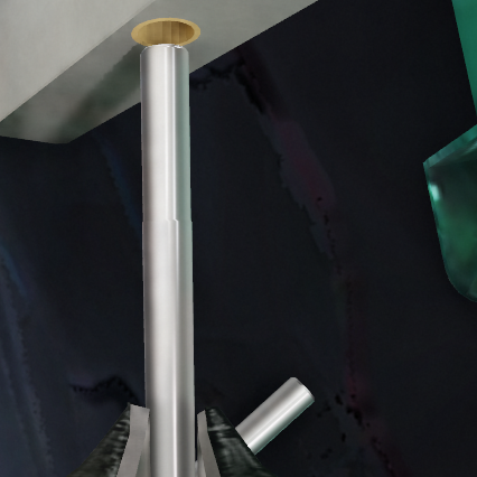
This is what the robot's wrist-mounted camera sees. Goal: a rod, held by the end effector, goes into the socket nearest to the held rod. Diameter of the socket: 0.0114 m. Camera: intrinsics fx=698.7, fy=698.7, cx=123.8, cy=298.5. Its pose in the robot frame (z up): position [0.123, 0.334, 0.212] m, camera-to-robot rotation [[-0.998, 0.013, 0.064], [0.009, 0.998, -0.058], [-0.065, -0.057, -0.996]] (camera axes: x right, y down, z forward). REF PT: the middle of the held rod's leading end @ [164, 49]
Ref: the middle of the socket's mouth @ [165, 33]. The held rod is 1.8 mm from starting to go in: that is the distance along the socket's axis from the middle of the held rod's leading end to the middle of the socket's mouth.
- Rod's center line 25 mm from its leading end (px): [166, 173]
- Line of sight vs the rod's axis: 74.1°
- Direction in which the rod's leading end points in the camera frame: [-0.02, -1.00, -0.06]
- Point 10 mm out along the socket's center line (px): [166, 82]
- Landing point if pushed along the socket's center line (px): [164, 41]

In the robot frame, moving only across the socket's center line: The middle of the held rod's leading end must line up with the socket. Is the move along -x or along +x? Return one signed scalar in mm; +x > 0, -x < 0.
0

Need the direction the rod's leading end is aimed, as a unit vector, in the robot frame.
[0.00, -0.99, 0.12]

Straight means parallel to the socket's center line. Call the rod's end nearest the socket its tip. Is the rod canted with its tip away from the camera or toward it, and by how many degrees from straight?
Tip toward the camera, 7.0°

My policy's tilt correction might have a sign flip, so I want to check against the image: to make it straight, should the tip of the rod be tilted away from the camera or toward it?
The tip should be tilted away from the camera.

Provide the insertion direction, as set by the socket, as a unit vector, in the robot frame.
[0.00, -1.00, 0.00]

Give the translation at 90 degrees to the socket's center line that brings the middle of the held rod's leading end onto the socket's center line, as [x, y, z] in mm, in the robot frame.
[-0.3, 0.0, 3.4]

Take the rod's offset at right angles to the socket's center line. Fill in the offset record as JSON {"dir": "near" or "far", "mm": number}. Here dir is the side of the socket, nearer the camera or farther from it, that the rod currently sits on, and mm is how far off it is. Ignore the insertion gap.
{"dir": "far", "mm": 3}

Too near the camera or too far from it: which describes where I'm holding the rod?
Too far from it.
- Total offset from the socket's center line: 3 mm
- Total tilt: 7.0°
